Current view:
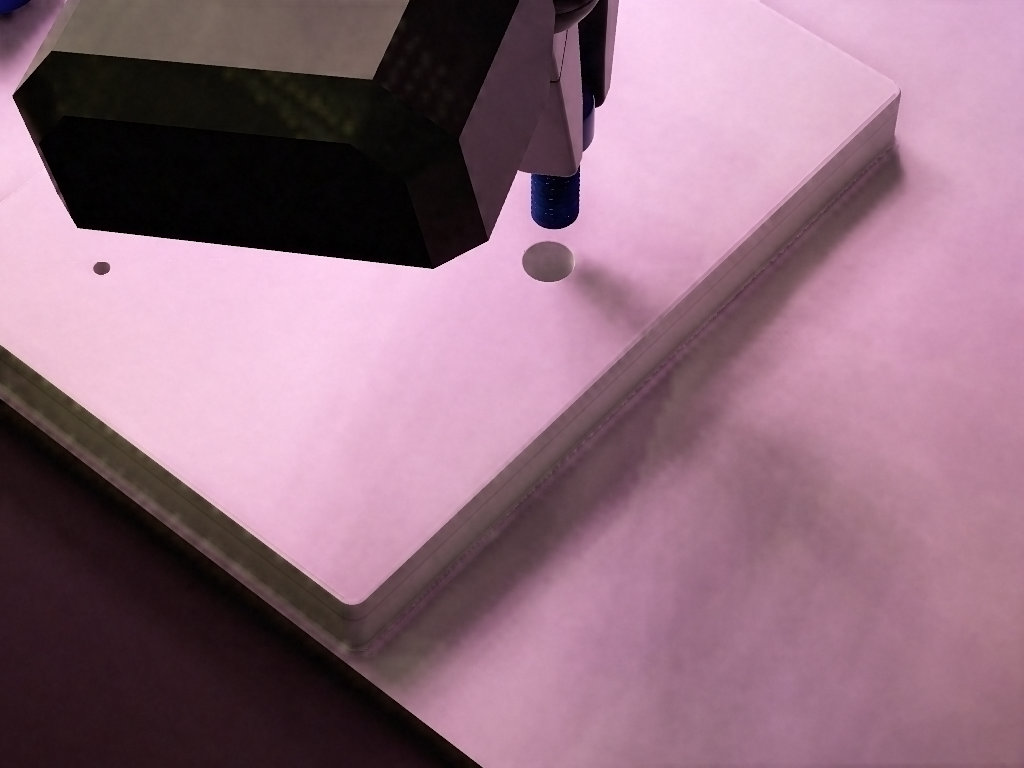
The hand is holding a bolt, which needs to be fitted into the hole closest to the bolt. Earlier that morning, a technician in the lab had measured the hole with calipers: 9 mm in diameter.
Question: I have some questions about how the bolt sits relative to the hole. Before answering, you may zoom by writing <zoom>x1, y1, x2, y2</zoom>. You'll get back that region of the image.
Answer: <zoom>460, 160, 620, 320</zoom>
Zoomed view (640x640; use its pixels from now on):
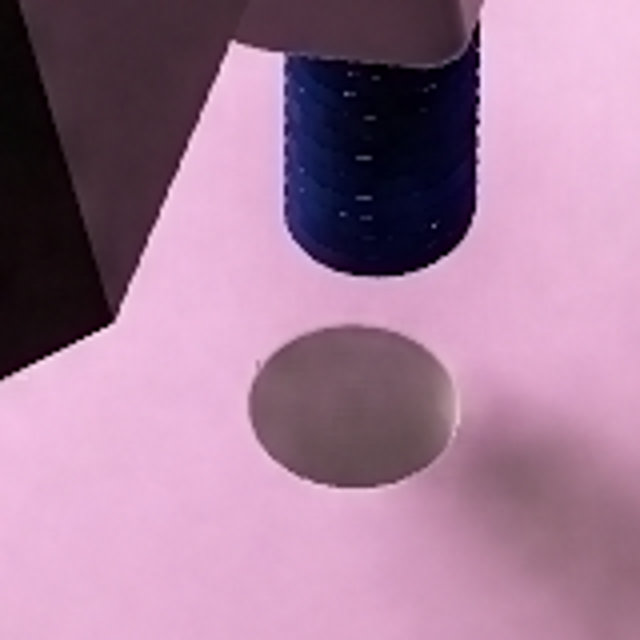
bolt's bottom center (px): (380, 212)
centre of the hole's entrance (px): (354, 405)
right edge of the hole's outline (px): (458, 407)
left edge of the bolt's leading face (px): (283, 210)
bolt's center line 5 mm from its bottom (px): (382, 135)
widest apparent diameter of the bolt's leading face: 193 px
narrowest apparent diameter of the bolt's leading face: 143 px
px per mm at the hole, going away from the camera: 17.7
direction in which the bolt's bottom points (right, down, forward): [0.00, 0.61, 0.79]
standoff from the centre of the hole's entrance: 8.5 mm
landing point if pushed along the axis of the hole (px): (377, 339)

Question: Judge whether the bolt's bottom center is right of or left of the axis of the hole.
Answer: right

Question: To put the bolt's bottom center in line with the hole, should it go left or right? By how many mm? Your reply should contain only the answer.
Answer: 1.0 mm left

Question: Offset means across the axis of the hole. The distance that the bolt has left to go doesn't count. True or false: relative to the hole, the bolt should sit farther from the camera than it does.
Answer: False
